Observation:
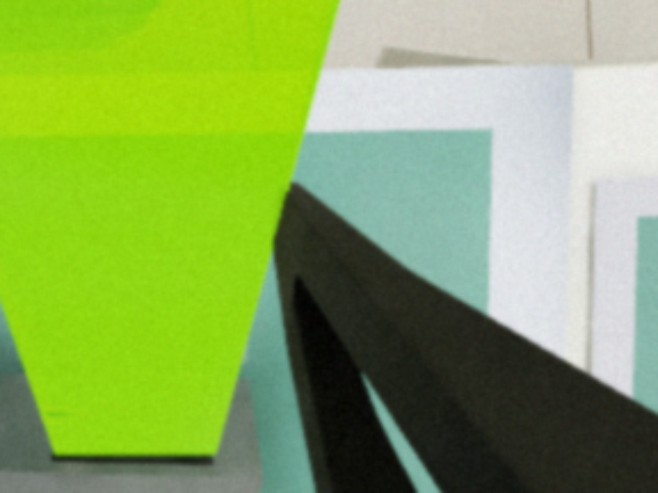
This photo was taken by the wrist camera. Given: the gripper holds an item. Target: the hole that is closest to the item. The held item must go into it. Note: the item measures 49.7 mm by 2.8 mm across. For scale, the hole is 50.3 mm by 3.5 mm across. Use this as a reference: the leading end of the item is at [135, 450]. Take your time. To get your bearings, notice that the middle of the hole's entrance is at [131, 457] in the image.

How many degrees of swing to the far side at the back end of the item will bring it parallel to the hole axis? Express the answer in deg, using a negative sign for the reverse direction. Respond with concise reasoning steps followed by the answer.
If it were straight, the item would be seen about 27° from end-on
It's seen about 14° from end-on
Its back end leans 27 - 14 = 13° to the near side, so its leading end points to the far side
Answer: +13

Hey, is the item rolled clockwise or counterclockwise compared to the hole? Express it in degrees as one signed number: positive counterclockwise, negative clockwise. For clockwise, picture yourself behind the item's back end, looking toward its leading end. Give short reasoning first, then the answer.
Across its leading end, its midline runs from [56, 450] to [214, 450]
Matched to the hole, that would run from [56, 448] to [214, 451]
So it's rolled about 1° counterclockwise
Answer: +1

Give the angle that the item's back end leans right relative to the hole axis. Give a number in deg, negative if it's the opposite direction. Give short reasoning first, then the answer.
Leading end at [135, 450]
50 mm back along its center line: [132, 397]
If it were straight, that would be at [134, 355]
The difference has a component of 2.1 px left
At about 3.8 px/mm, that's 2.1 / 3.8 = 0.6 mm
Its back end leans asin(0.6 / 50) = 1° that way, so its leading end points right
Answer: -1

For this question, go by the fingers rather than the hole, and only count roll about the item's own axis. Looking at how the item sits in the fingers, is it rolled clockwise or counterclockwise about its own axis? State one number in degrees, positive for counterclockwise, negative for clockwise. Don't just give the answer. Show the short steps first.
Across its leading end, its midline runs from [56, 450] to [214, 450]
Square in the fingers, that would run from [56, 450] to [214, 450]
So it's rolled about 0°
Answer: 0

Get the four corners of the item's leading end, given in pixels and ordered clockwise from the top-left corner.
[56, 445], [214, 445], [214, 455], [56, 455]

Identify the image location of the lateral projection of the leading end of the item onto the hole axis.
[131, 452]

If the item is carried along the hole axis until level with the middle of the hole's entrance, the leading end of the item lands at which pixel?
[135, 455]
